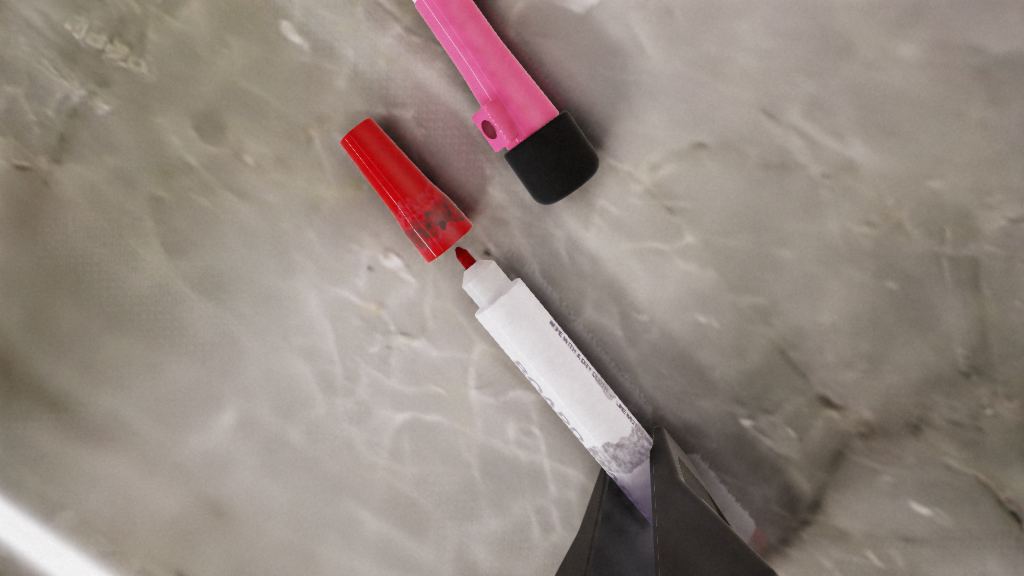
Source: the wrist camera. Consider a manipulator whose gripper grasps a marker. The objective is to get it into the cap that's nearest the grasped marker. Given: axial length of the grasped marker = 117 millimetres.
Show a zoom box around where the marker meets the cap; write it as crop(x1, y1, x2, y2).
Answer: crop(410, 200, 580, 370)
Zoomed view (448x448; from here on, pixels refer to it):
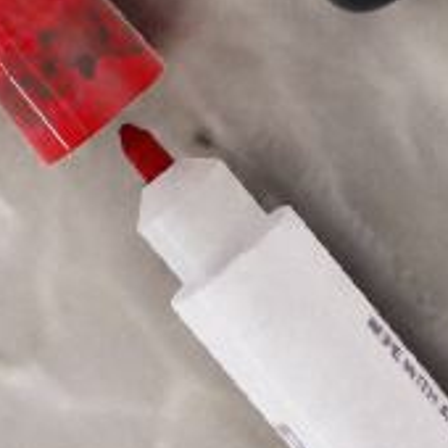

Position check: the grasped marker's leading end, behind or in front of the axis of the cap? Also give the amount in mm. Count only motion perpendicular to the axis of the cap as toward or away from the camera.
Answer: Unclear from this view: somewhere between 9.0 mm in front and 6.0 mm behind. A closer look or another angle would help.

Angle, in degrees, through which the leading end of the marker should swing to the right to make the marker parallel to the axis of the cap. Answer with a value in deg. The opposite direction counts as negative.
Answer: 0

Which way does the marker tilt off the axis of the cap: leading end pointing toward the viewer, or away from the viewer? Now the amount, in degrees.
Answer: 2° away

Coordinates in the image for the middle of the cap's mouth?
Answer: x=107, y=117

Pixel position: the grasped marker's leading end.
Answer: x=121, y=124

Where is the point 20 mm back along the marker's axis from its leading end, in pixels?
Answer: x=264, y=296

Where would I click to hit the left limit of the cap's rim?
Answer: x=52, y=163

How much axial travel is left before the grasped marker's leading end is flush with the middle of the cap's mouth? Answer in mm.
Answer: 1.3 mm

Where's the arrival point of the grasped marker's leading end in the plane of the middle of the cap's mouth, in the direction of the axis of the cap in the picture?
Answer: x=112, y=113
